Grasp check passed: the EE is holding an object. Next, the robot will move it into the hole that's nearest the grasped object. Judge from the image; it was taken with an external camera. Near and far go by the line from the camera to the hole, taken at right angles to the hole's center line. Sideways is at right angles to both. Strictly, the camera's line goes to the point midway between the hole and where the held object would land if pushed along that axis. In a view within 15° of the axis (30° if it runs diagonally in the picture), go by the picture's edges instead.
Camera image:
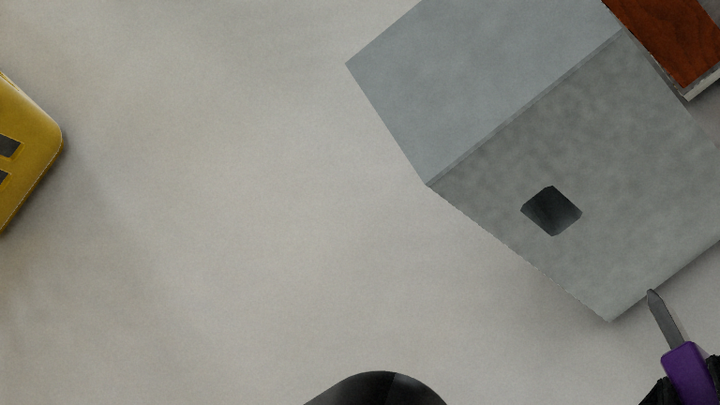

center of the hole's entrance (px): [552, 211]
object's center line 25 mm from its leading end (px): [703, 385]
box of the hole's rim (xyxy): [517, 183, 585, 238]
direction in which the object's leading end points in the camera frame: [-0.36, -0.79, 0.49]
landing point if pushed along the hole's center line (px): [578, 189]
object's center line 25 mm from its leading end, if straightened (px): [715, 378]
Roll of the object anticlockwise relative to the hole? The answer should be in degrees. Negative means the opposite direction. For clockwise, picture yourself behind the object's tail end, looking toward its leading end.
0.3
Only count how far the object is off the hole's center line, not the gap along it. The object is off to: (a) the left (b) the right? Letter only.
b
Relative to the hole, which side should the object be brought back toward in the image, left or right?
Left
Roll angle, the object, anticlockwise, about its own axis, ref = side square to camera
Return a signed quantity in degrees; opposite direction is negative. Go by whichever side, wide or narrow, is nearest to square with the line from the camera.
8.1
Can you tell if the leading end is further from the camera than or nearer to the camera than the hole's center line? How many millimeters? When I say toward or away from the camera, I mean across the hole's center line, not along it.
nearer, 1.5 mm
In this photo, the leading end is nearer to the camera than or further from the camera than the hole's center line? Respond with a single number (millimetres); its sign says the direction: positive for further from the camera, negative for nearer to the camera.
-1.5
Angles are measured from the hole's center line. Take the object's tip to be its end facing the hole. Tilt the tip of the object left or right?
Left
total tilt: 7.0°
